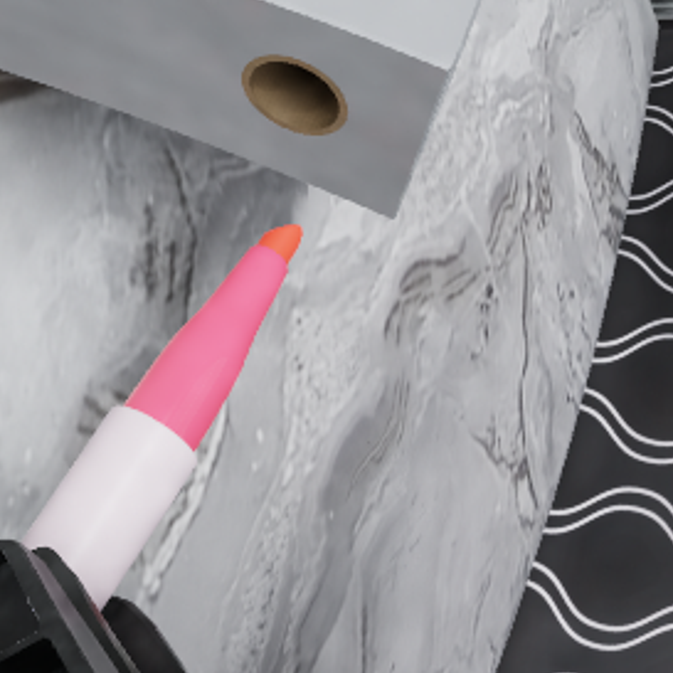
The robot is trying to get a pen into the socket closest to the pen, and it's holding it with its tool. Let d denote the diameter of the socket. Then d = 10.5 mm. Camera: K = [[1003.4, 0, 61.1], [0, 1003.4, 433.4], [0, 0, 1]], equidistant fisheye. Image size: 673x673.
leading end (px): [289, 225]
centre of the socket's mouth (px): [294, 96]
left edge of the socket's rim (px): [250, 75]
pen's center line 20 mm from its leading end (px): [192, 375]
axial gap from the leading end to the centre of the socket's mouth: 13.1 mm
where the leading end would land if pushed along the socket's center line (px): [332, 135]
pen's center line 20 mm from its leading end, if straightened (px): [211, 384]
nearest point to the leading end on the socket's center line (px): [247, 186]
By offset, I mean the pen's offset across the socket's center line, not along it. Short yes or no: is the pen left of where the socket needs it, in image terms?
No
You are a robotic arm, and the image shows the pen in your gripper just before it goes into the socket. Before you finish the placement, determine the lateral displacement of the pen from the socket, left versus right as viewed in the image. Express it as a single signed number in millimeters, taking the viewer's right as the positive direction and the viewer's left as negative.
+5.7 mm
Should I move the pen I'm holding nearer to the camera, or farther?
I should move it nearer.
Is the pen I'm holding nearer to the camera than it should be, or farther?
It's farther than it should be.
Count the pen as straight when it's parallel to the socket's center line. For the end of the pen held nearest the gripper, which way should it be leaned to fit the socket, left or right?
right
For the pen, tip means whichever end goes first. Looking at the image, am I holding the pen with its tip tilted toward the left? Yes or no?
No
